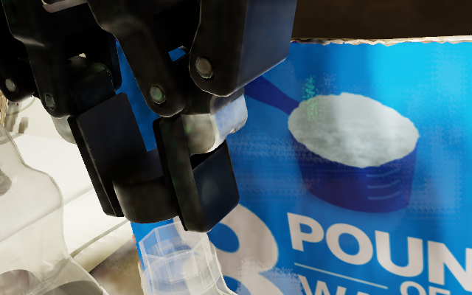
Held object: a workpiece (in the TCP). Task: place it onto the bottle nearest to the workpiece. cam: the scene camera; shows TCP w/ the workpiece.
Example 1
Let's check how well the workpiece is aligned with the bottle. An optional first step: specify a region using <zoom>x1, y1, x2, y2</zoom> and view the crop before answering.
<zoom>80, 115, 260, 295</zoom>
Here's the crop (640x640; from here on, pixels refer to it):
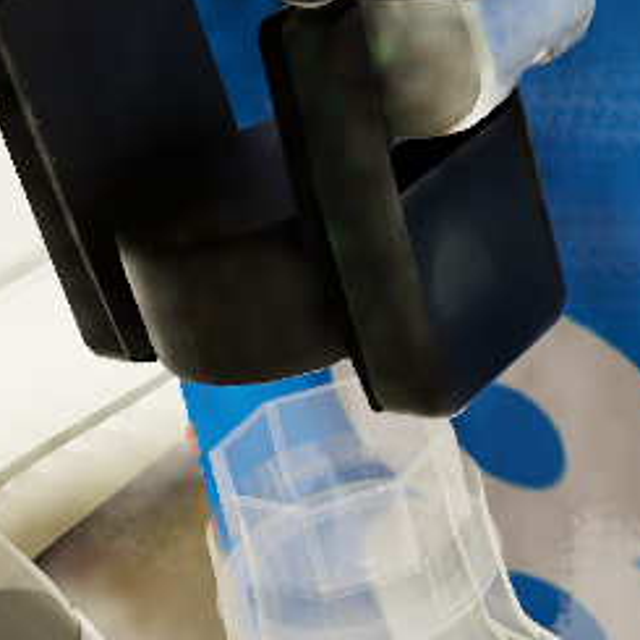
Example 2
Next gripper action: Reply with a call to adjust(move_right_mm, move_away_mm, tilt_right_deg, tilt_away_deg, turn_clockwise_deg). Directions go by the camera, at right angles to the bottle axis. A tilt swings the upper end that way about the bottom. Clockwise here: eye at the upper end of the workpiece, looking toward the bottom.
adjust(-1.5, 3.6, 7, -2, 0)
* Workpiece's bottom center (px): x=313, y=296
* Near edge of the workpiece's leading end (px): x=329, y=368
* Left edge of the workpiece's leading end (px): x=156, y=352
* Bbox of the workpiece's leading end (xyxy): [157, 216, 468, 388]
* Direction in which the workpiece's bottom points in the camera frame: [0.27, 0.89, 0.36]
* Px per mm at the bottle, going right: 10.4
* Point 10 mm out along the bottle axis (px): x=309, y=351
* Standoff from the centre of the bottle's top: 17 mm
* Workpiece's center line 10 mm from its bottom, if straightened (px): x=291, y=199
